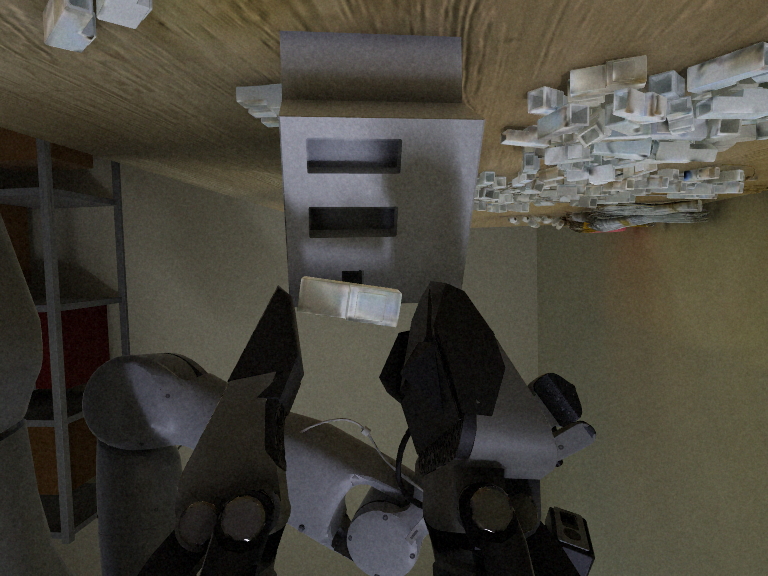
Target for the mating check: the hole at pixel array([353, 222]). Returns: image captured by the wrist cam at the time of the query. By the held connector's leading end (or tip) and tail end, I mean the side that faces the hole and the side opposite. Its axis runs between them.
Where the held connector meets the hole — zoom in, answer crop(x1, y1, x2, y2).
crop(230, 150, 430, 350)
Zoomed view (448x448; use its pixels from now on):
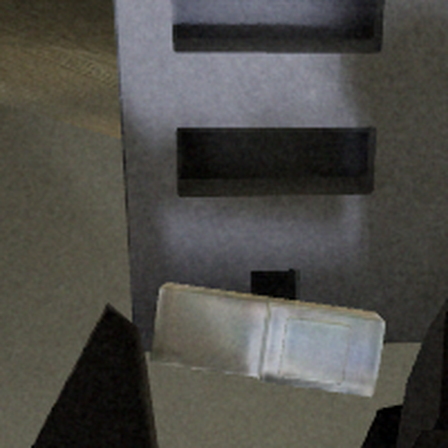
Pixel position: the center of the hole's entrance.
(277, 162)
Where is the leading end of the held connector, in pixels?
(266, 333)
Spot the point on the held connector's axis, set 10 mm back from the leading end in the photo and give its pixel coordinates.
(267, 344)
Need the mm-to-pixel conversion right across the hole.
7.4
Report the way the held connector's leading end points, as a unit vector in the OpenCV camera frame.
[-0.08, -0.10, 0.99]
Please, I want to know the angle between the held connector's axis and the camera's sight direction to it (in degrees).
7°
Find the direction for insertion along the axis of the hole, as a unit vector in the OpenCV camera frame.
[-0.14, -0.50, 0.86]
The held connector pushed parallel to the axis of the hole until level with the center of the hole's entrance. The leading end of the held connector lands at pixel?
(252, 239)
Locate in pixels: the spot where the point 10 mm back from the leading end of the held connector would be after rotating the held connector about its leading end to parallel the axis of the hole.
(273, 379)
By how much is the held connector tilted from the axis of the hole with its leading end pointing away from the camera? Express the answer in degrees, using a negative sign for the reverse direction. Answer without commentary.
25
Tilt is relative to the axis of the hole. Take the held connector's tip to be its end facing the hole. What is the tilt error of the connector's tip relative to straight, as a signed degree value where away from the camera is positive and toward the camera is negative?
+25°
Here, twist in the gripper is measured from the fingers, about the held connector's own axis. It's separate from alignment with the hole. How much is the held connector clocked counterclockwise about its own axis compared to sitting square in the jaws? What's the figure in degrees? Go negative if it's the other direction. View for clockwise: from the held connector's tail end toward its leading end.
-8
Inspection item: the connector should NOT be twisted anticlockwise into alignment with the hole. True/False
False
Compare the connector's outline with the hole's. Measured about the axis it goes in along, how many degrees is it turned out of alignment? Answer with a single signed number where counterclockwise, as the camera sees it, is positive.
-9 degrees
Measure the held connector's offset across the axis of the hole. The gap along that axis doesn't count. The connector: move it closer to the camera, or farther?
Closer
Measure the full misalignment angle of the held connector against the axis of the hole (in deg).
25°
